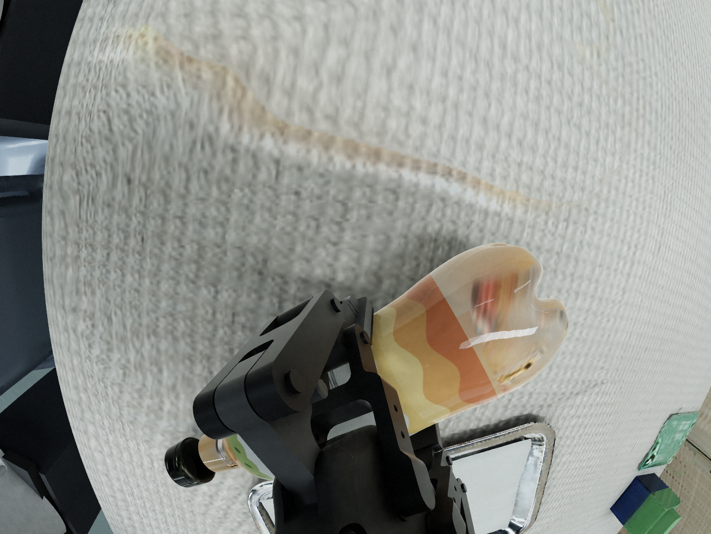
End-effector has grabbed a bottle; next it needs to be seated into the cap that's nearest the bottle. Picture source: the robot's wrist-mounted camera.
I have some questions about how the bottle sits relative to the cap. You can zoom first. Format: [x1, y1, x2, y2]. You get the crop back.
[160, 410, 260, 510]
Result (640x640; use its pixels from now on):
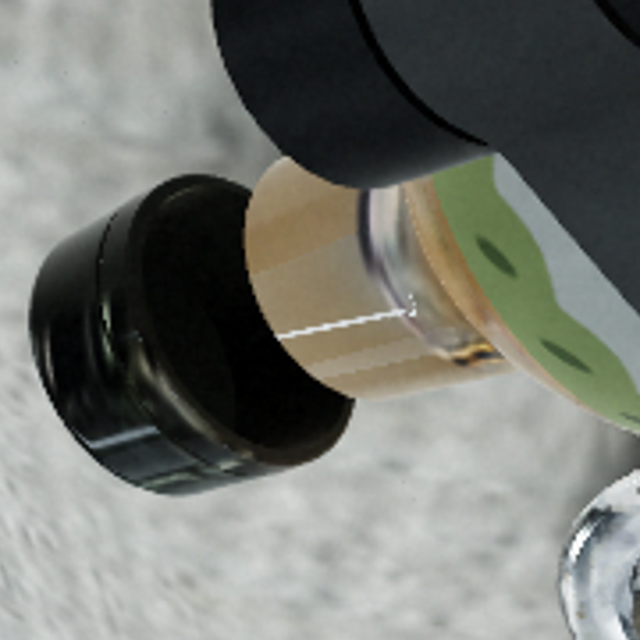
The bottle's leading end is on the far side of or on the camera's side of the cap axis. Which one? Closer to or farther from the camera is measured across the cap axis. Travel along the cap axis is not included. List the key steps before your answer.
Leading end at [345, 275], cap at [248, 316]
Gap along the axis ≈ 12.6 mm
Pushed straight in, it lands at [259, 312]
Its miss has a component of 11.9 px away from the camera
Scale that way ≈ 6.15 px/mm
Offset = 11.9 / 6.15 = 1.9 mm
=> Far side
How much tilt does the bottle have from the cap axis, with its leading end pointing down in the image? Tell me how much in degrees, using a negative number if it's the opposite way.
-2
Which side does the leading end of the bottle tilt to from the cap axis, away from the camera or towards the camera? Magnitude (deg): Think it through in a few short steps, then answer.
Leading end at [345, 275]
20 mm back along its center line: [486, 221]
If it were straight, that would be at [494, 208]
The difference has a component of 11.5 px towards the camera
At about 5.77 px/mm, that's 11.5 / 5.77 = 2.0 mm
Its back end leans asin(2.0 / 20) = 6° that way, so its leading end points away from the camera
=> Away, 6°
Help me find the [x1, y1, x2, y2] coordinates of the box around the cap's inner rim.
[142, 186, 349, 449]
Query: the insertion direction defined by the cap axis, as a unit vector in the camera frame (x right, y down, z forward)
[-0.85, 0.52, 0.04]
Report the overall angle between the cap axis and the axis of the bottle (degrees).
6°
